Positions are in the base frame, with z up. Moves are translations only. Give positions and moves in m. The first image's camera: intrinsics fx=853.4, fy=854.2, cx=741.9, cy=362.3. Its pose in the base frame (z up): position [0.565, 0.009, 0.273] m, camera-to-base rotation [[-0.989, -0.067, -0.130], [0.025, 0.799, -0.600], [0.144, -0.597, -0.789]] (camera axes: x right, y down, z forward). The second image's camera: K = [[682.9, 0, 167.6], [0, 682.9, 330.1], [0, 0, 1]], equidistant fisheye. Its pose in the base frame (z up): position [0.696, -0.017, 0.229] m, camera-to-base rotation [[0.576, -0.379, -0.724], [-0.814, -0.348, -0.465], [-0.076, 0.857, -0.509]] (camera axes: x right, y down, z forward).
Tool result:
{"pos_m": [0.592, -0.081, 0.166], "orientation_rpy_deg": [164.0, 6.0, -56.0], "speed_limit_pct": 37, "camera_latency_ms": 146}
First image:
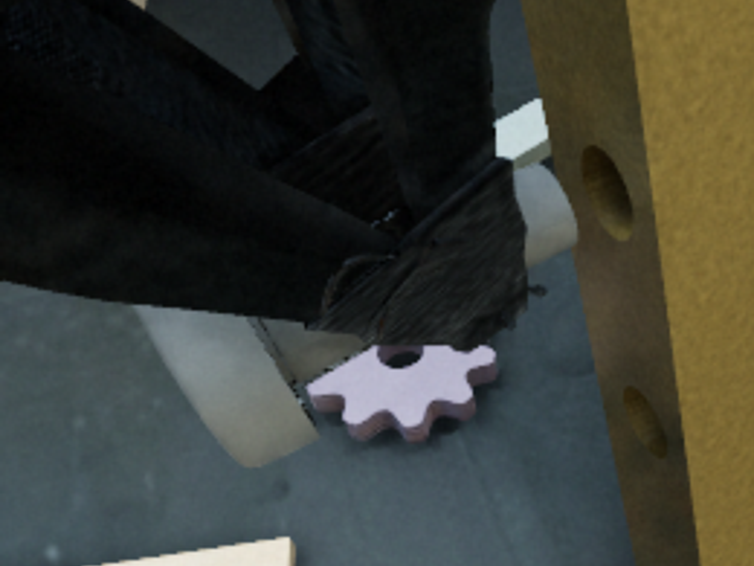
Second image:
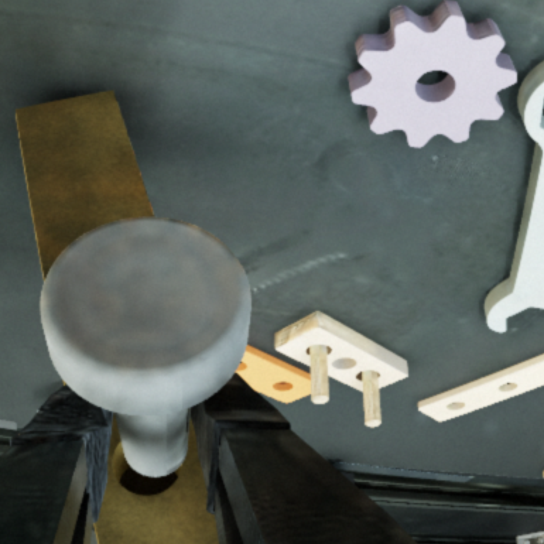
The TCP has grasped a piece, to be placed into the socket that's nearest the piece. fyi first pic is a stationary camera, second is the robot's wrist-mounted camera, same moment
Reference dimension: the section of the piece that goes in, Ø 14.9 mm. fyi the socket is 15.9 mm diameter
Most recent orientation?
[164.0, 6.0, -56.0]
